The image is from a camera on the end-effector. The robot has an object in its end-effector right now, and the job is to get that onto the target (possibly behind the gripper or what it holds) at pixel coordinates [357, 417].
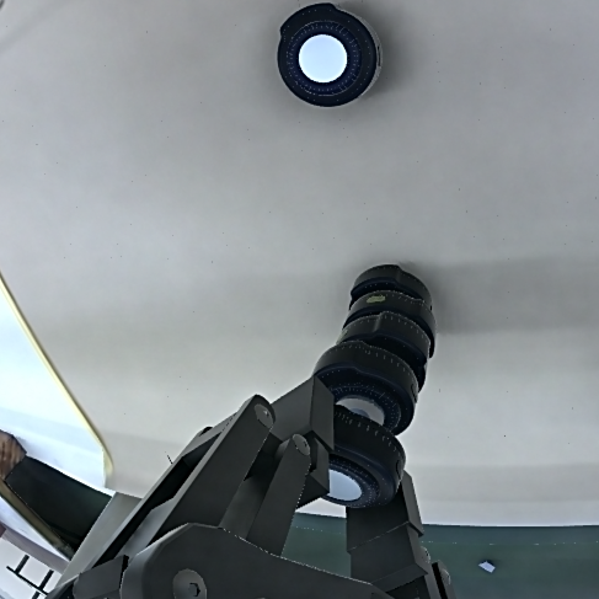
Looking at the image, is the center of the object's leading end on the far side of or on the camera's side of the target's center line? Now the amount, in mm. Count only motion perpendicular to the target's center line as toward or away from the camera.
1.7 mm to the camera's side
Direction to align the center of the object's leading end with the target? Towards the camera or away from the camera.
Away
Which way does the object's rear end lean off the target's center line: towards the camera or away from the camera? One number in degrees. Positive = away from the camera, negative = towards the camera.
3.7
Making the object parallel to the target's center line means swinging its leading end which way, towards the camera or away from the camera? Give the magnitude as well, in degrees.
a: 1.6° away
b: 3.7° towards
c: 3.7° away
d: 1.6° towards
c
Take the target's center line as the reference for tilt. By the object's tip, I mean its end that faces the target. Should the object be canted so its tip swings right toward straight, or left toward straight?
Left
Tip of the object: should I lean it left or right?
Left.
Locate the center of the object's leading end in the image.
(348, 443)
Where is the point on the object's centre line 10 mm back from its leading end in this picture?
(334, 475)
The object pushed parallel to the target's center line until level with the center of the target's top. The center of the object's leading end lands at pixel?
(358, 413)
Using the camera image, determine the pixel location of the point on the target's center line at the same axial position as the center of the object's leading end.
(348, 447)
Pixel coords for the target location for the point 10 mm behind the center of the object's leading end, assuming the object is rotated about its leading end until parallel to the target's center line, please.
(338, 475)
